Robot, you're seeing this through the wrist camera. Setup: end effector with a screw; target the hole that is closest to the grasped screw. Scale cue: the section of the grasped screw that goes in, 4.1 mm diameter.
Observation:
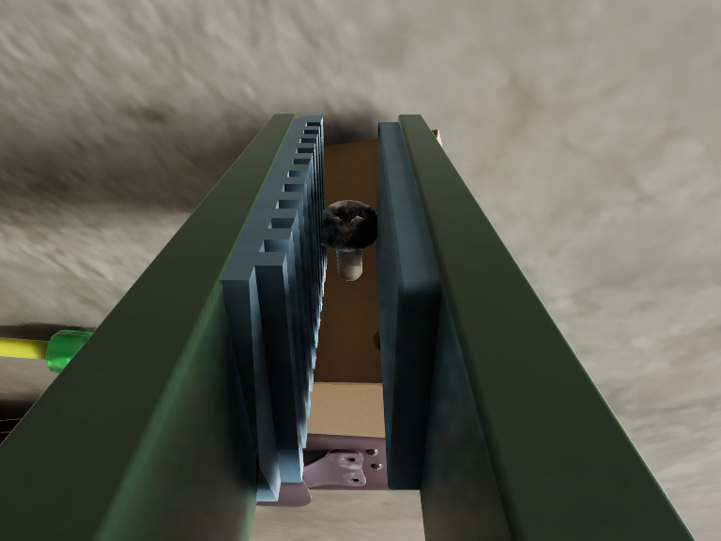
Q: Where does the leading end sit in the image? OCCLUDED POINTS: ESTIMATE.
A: (350, 272)

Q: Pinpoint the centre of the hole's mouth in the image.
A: (385, 339)

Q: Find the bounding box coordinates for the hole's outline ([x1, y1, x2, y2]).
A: [372, 327, 398, 351]

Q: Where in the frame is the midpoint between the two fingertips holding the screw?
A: (348, 192)

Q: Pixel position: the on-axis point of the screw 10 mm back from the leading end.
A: (348, 230)

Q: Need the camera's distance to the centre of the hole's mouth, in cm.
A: 10.4 cm

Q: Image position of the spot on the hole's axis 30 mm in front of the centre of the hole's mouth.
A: (339, 242)

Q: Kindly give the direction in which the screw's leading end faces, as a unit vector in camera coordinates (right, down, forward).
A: [0.02, 0.66, 0.75]

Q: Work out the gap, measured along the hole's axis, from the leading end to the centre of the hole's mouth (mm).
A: 24.0 mm

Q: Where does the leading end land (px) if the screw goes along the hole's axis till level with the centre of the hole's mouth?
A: (385, 345)

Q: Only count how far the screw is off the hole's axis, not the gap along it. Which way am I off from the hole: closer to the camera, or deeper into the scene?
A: Closer to the camera.

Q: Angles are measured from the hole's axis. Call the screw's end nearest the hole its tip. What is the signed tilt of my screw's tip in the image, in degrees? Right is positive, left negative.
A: -15°

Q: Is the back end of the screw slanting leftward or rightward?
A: It slants rightward.

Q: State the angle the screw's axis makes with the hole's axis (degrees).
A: 16°

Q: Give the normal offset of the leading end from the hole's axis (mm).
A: 1.6 mm
